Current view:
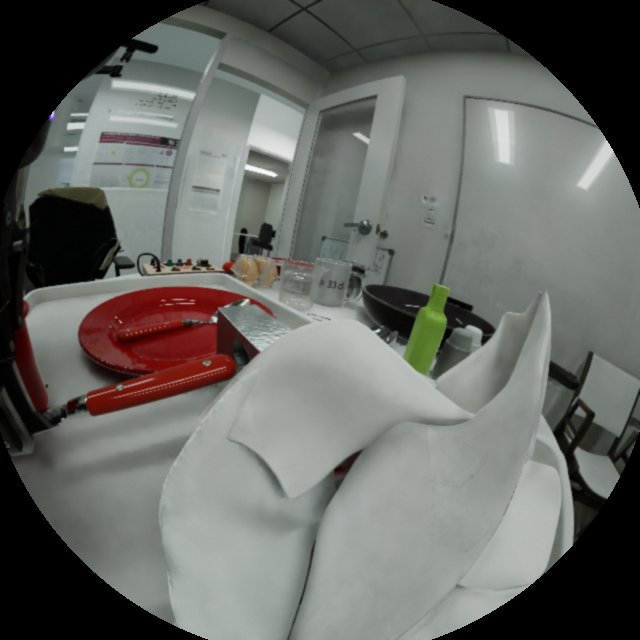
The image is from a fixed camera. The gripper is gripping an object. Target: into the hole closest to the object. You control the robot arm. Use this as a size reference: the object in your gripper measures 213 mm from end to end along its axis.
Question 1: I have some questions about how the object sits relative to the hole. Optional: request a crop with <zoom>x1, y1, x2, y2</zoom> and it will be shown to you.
<zoom>100, 250, 280, 430</zoom>
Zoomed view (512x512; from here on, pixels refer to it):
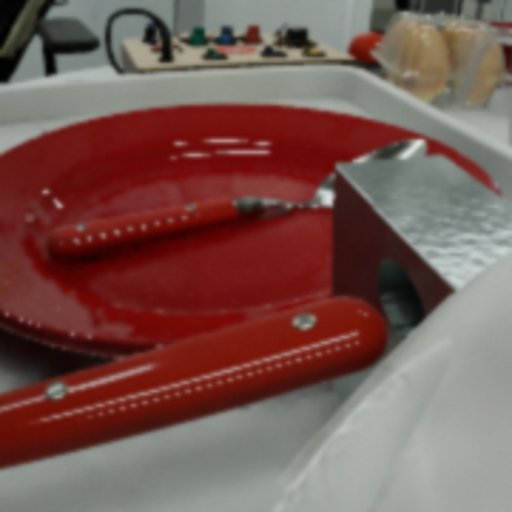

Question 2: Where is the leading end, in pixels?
(384,322)

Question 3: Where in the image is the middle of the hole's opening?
(400,301)

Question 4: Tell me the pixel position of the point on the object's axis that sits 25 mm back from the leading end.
(269,356)

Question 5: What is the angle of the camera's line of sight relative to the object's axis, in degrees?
72 deg

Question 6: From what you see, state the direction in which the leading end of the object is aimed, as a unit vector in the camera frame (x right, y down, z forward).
[0.73, -0.19, 0.66]

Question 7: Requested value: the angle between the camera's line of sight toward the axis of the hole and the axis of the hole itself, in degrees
67 deg

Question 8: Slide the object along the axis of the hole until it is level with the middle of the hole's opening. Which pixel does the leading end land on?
(406,317)

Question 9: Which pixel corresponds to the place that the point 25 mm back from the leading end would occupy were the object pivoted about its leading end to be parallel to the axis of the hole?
(267,347)

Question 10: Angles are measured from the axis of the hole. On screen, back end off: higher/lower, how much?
Lower, 4°

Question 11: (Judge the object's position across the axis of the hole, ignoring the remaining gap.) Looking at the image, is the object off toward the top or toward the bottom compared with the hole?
It's off toward the bottom of the image.

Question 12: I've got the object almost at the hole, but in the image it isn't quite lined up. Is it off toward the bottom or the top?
bottom
